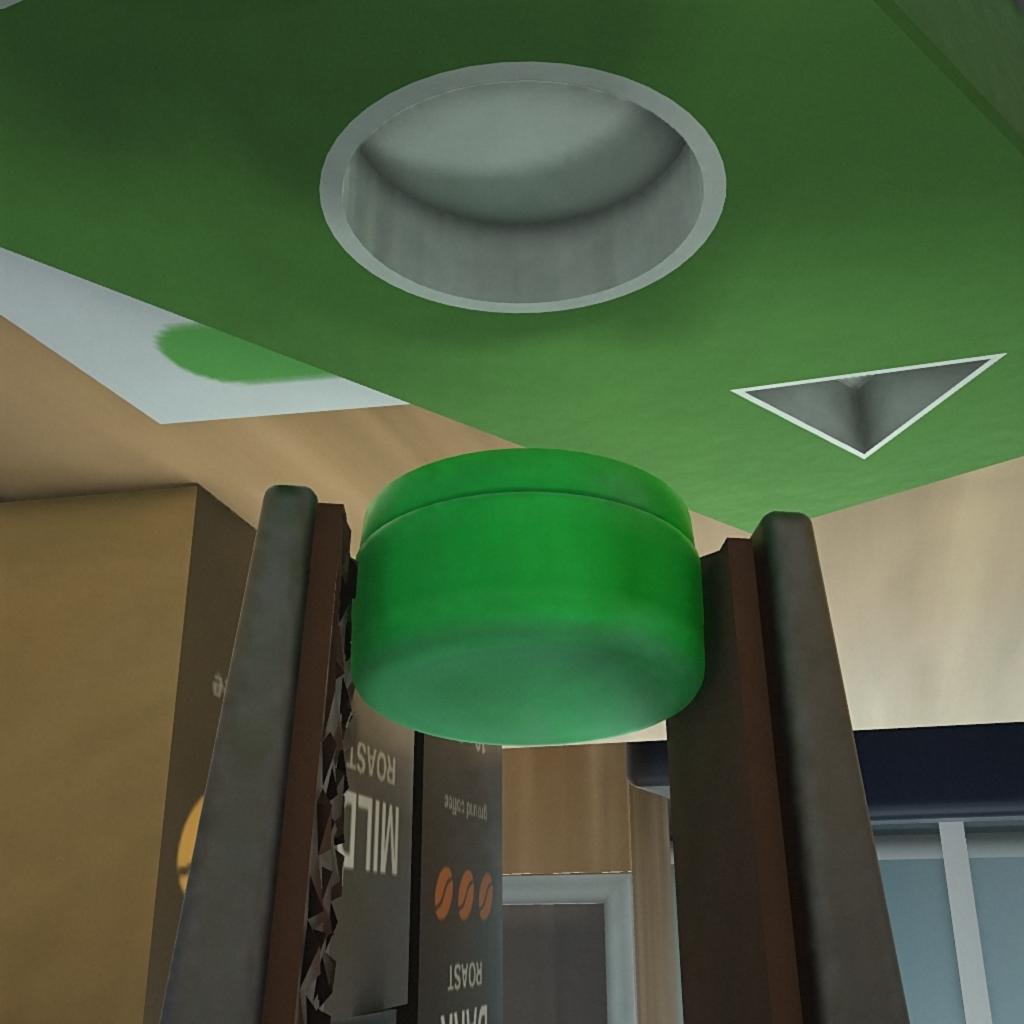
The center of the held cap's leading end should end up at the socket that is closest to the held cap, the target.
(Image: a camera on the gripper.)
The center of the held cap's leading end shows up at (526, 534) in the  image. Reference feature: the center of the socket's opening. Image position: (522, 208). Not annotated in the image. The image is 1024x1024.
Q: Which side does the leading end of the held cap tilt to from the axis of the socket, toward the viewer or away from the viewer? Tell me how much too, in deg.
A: 8° away
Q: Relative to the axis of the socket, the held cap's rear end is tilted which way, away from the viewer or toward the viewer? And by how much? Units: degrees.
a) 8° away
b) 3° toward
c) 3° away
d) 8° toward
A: d
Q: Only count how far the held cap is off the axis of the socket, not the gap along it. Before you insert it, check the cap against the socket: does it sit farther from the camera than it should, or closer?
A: Farther
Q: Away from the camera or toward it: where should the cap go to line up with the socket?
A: Toward it
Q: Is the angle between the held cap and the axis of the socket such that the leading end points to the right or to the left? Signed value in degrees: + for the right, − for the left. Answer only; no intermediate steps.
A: 0
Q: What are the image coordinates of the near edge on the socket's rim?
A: (521, 80)
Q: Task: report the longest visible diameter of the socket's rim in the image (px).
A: 362
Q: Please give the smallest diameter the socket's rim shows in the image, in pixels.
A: 222
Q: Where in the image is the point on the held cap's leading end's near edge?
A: (526, 447)
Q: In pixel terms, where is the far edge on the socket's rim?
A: (523, 303)
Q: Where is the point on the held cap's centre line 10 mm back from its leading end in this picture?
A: (527, 639)
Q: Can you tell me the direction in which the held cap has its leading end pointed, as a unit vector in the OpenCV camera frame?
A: [0.00, -0.88, 0.48]
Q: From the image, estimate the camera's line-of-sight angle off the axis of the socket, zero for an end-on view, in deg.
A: 54
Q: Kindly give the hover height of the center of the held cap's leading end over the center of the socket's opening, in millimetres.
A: 25.3
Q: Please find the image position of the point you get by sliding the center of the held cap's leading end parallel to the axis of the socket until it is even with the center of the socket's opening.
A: (524, 289)
